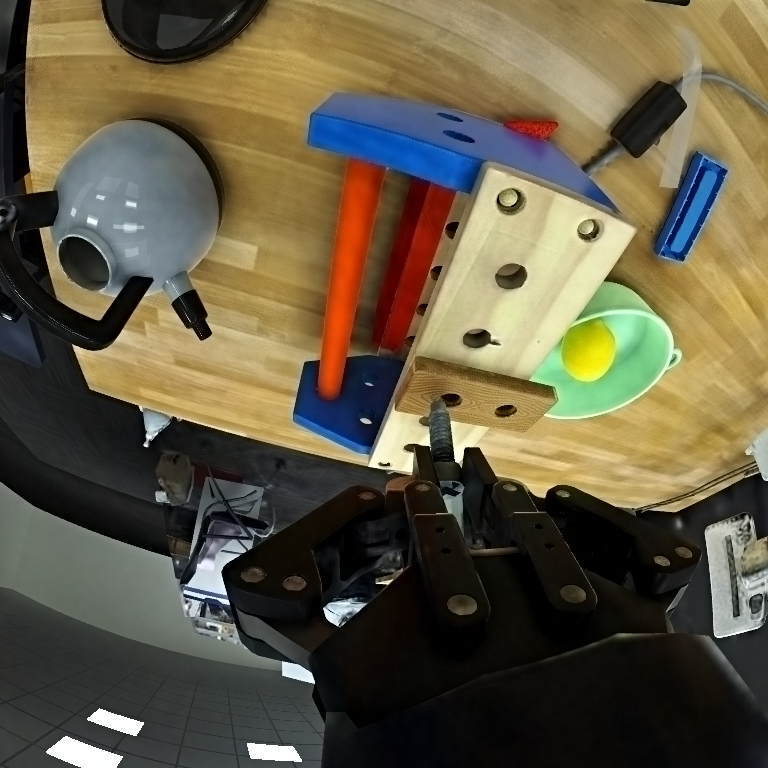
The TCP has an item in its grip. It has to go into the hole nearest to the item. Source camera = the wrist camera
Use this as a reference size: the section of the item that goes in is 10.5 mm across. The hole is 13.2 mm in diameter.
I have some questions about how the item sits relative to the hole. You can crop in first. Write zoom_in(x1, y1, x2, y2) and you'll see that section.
zoom_in(370, 340, 500, 470)
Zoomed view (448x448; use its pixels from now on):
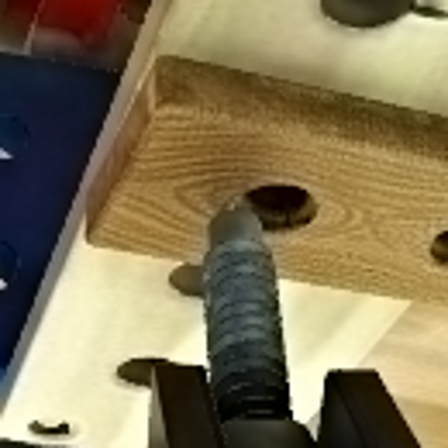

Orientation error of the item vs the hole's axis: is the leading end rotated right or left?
left

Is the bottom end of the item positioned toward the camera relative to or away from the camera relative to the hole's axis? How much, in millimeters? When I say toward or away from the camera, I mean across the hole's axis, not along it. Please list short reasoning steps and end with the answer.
Leading end at (234, 225), hole at (275, 209)
Gap along the axis ≈ 6.3 mm
Pushed straight in, it lands at (232, 191)
Its miss has a component of 20.7 px toward the camera
Scale that way ≈ 3.55 px/mm
Offset = 20.7 / 3.55 = 5.8 mm
Answer: toward, 5.8 mm

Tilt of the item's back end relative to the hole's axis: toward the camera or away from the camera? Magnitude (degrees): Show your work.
If it were straight, the item would be seen about 57° from end-on
It's seen about 47° from end-on
Its back end leans 57 - 47 = 10° toward the camera, so its leading end points away from the camera
Answer: toward, 10 degrees

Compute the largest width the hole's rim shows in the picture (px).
82 px

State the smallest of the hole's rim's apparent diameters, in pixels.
46 px

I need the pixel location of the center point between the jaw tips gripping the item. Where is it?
(258, 437)

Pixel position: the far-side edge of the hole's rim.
(275, 232)

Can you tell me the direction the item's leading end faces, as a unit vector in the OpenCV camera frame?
[0.03, -0.69, 0.73]

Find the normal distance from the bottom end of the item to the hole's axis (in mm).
8.8 mm

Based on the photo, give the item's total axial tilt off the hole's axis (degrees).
10 degrees
